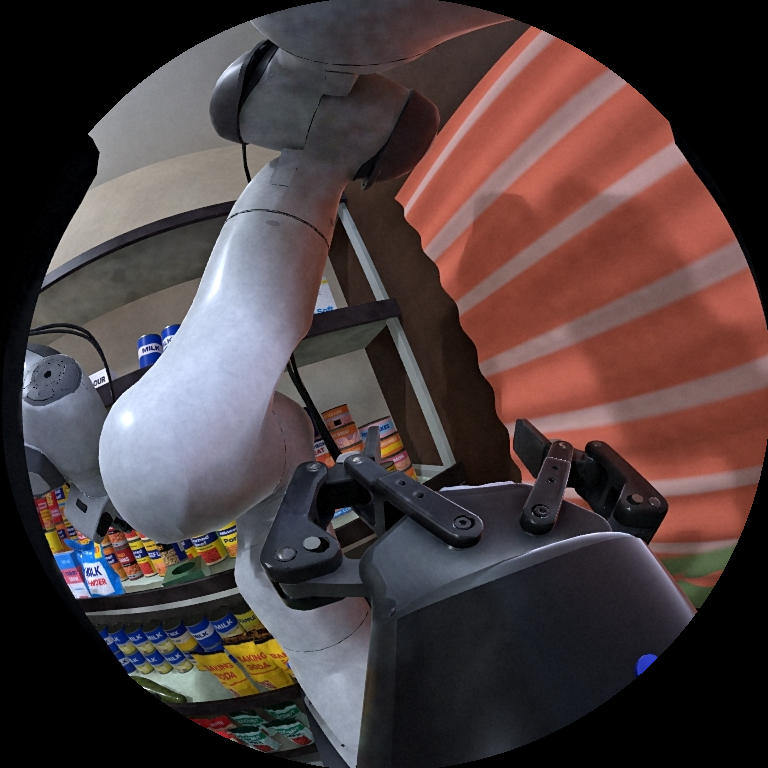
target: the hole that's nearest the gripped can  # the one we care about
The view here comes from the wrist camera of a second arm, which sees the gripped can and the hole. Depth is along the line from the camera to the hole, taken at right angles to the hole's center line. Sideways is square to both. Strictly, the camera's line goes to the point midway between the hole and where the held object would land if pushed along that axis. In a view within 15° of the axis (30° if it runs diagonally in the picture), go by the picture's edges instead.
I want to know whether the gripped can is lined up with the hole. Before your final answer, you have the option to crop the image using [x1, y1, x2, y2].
[120, 530, 220, 630]
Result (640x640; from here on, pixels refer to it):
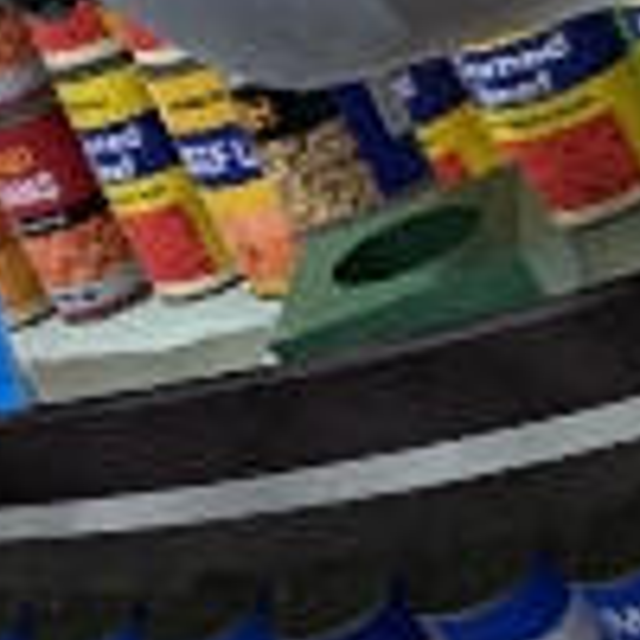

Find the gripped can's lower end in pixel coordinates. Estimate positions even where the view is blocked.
(369,207)

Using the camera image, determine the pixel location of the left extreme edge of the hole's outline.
(331,278)

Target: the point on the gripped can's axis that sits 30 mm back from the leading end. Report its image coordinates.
(322,114)

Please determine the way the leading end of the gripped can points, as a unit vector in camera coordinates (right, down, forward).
[0.45, 0.88, -0.17]

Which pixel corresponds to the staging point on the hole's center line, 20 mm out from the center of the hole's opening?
(373,185)

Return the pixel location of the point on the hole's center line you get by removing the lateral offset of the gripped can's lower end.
(381,200)

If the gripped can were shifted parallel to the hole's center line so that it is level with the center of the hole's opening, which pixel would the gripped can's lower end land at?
(394,252)

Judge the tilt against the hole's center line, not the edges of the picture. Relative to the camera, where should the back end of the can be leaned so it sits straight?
Toward the camera

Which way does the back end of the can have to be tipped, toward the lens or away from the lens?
Toward the lens

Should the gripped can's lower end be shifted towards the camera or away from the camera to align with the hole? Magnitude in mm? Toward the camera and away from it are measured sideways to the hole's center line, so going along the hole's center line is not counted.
Can't tell exactly from this view: somewhere between 21.0 mm towards and 8.0 mm away. I'd look again from closer, or from another side.
